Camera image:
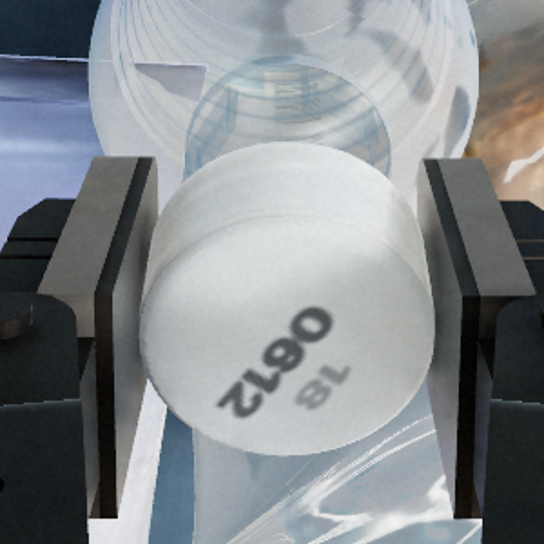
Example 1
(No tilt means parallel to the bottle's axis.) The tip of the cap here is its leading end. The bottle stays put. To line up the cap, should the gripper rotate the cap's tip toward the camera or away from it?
Rotate the tip 9° away from the camera.

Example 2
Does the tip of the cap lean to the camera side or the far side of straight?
It leans to the camera side, by 9°.

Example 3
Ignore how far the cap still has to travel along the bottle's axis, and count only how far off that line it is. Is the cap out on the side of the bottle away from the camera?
Yes
